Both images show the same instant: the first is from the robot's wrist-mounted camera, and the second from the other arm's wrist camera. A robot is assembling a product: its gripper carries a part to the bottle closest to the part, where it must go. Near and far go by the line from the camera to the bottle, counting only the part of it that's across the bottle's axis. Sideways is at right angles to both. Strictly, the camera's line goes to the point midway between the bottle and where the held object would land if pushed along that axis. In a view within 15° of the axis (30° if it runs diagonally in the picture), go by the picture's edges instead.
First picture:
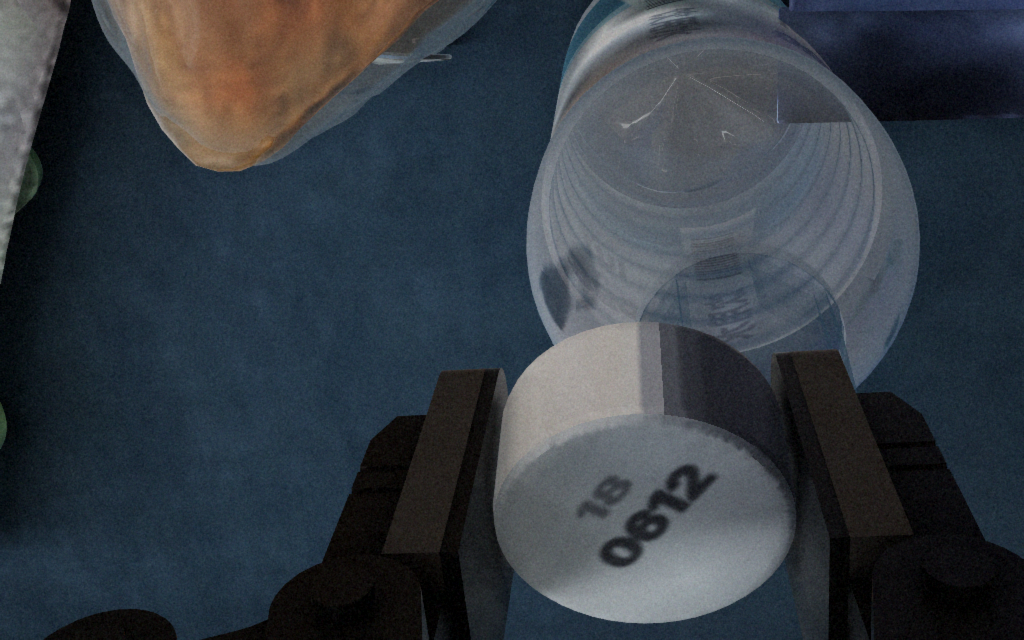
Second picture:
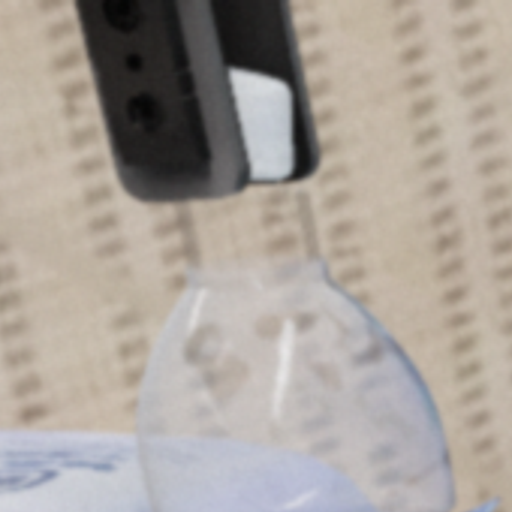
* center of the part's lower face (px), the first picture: (639, 425)
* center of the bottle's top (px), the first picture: (749, 399)
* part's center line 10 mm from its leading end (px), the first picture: (642, 489)
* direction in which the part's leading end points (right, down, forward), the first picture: [0.07, -0.60, 0.80]
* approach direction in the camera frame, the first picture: [0.08, -0.44, 0.90]
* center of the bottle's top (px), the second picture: (241, 193)
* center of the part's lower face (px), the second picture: (205, 165)
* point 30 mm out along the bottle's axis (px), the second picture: (205, 18)
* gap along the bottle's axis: 5.8 mm
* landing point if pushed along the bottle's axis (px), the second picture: (212, 199)
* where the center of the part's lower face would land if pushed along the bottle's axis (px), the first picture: (639, 398)
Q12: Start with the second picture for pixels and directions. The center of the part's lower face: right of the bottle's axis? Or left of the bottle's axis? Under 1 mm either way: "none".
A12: left
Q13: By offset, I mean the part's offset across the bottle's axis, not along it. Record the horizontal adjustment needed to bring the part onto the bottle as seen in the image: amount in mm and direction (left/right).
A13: 5.4 mm right
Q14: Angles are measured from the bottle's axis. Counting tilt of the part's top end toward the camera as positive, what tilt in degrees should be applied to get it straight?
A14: -4.4°
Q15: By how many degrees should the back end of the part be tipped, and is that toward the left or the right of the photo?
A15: 10.1°, toward the left.
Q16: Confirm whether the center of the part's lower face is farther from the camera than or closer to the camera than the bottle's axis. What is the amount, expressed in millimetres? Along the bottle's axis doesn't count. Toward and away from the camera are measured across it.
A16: 11.4 mm closer
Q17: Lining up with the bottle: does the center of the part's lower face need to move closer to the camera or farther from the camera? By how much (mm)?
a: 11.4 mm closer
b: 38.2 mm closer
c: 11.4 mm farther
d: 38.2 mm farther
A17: c
